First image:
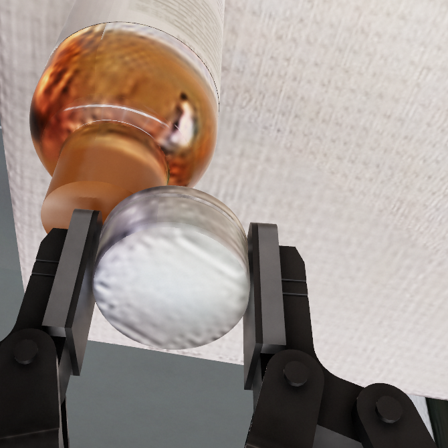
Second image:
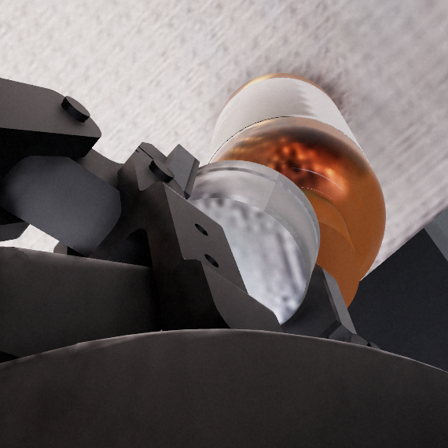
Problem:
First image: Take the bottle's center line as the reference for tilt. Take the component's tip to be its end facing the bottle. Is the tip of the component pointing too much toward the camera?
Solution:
No
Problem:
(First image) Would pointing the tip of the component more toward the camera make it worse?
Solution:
No
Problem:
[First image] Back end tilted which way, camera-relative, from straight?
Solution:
Toward the camera.
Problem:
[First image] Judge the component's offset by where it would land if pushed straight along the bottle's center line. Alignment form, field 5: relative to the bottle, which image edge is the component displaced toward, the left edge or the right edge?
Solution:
Right edge
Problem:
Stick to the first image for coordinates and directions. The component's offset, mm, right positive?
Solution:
21.3 mm
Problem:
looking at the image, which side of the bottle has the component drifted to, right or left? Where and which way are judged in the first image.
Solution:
right
